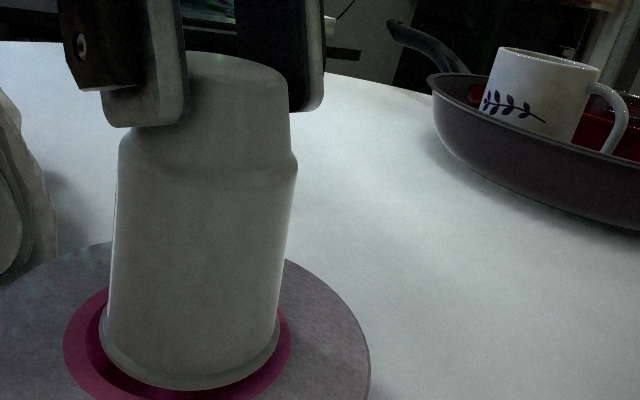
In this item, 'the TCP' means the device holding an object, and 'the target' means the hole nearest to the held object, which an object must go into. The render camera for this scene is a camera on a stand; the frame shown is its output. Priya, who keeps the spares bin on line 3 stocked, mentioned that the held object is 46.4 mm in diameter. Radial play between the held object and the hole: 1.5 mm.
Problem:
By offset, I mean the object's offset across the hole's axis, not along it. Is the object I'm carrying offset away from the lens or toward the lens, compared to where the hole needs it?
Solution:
It's offset toward the lens.
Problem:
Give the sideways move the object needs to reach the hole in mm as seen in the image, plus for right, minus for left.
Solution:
-2.3 mm
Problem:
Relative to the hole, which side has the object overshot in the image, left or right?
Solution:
Right
